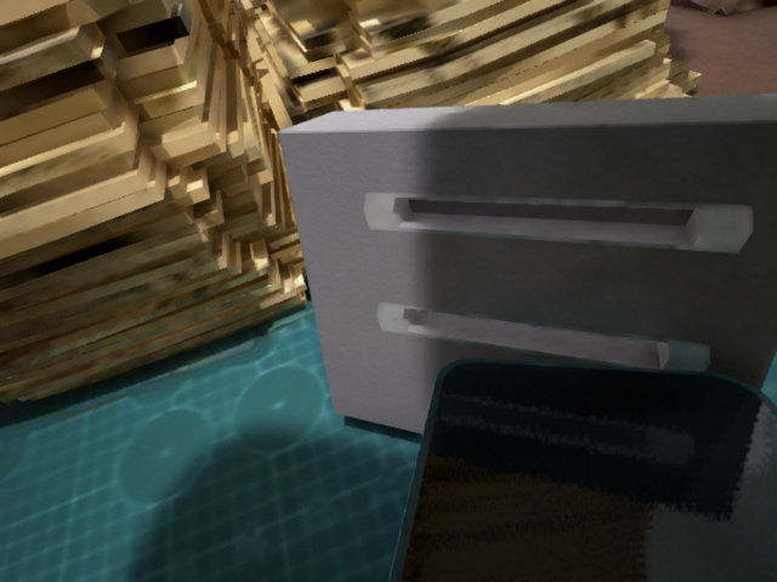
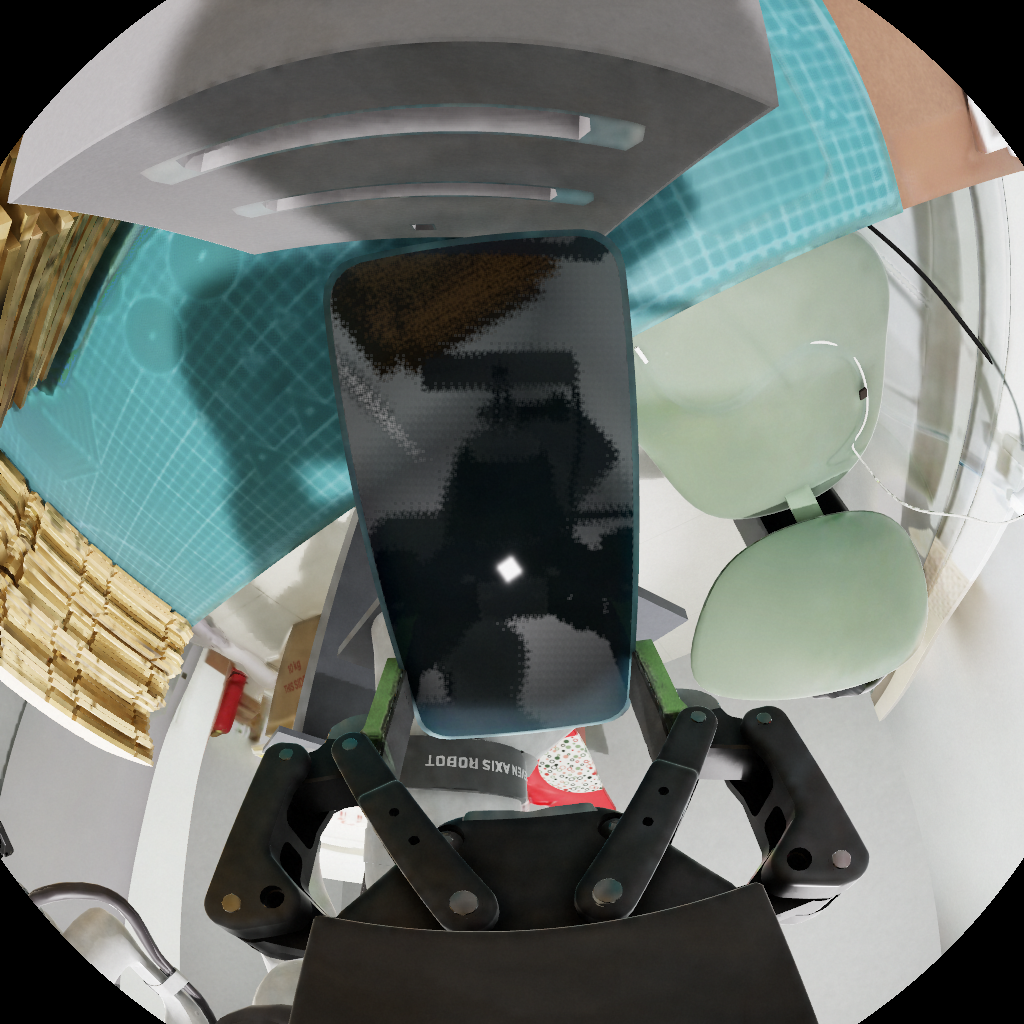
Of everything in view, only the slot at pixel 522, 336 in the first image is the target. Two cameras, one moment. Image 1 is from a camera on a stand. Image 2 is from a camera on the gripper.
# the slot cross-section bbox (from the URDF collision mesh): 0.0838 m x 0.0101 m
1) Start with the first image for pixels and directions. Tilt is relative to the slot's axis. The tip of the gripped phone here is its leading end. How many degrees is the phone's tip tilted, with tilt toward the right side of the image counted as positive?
-9°
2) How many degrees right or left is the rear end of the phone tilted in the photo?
9° right.
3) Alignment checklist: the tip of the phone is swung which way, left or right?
left
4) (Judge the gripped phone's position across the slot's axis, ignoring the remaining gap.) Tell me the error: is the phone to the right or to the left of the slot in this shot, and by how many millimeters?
To the right, 18.8 millimeters
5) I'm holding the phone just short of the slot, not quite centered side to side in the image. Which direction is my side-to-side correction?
Leftward.
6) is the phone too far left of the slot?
no
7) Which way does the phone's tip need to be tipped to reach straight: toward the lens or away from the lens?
Toward the lens, by 4°.
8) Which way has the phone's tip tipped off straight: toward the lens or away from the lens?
Away from the lens, by 4°.
